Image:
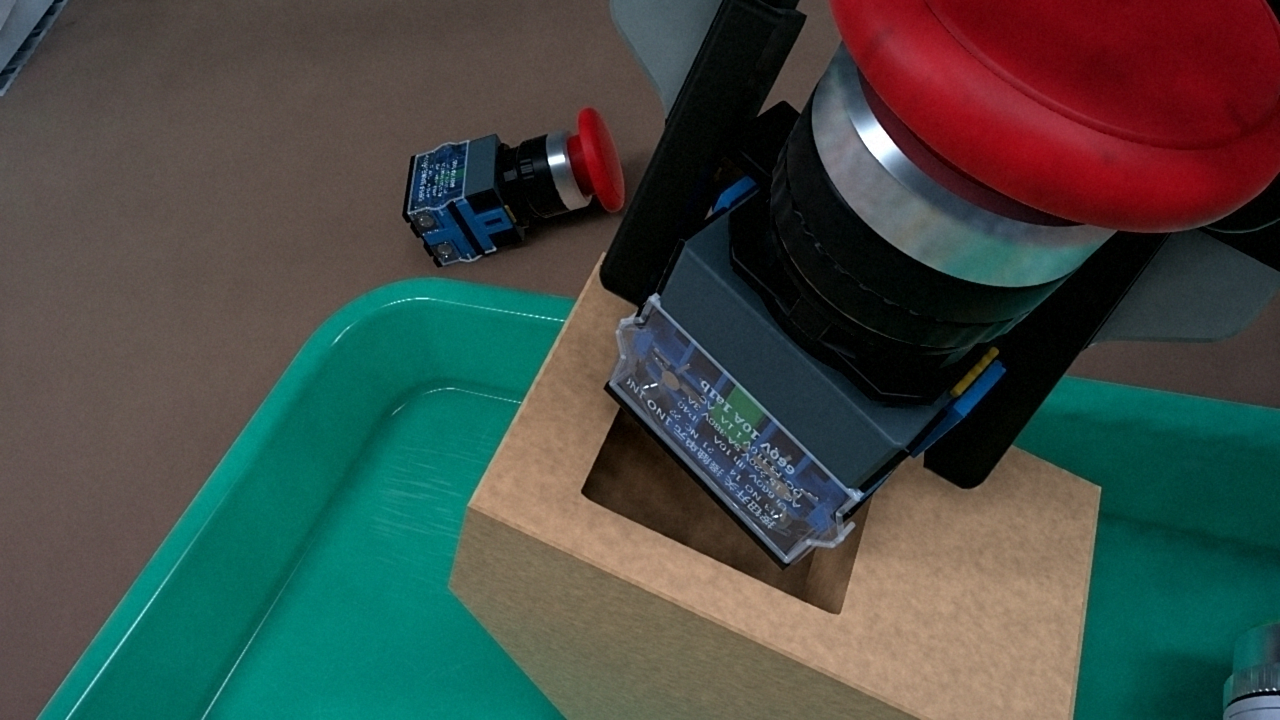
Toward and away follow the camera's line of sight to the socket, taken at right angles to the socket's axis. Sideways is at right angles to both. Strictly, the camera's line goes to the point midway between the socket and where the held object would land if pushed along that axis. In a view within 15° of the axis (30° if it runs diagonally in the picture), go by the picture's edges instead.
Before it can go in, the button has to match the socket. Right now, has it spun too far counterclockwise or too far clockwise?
clockwise

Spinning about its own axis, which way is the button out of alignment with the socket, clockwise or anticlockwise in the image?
It's out clockwise.

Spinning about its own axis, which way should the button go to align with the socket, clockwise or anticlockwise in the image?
It should go anticlockwise.

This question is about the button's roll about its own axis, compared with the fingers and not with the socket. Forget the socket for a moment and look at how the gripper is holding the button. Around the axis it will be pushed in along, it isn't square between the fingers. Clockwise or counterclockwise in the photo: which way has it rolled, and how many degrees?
clockwise, 16 degrees

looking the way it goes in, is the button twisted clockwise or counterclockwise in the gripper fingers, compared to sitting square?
clockwise

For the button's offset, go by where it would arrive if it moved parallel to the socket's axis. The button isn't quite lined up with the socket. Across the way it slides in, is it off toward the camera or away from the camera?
away

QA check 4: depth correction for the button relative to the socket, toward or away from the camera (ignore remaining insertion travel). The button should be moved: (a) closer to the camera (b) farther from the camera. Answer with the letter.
a

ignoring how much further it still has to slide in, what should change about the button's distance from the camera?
make it closer
